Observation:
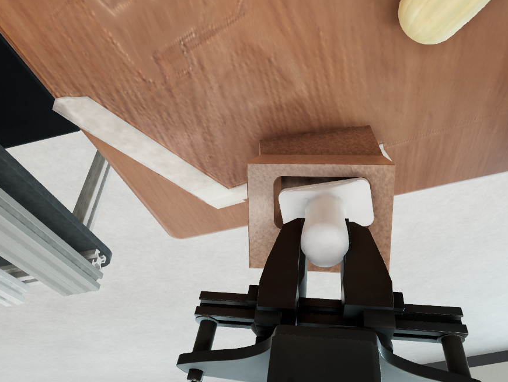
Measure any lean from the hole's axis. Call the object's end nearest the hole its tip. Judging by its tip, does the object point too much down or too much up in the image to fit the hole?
up
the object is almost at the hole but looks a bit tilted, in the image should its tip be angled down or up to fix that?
its tip should be angled down.
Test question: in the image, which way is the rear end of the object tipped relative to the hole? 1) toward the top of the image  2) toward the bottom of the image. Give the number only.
2
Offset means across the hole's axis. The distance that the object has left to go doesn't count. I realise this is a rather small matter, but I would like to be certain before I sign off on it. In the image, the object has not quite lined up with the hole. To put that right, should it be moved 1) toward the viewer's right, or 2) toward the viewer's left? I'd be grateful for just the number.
2
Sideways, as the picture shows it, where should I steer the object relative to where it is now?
Further left
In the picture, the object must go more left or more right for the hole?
More left
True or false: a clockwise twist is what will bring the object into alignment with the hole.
True
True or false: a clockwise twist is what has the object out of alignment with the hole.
False
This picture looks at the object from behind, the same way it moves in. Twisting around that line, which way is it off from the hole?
Counterclockwise.
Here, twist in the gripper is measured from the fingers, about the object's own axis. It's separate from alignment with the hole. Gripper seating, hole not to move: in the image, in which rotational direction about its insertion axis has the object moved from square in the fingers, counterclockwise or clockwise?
Counterclockwise
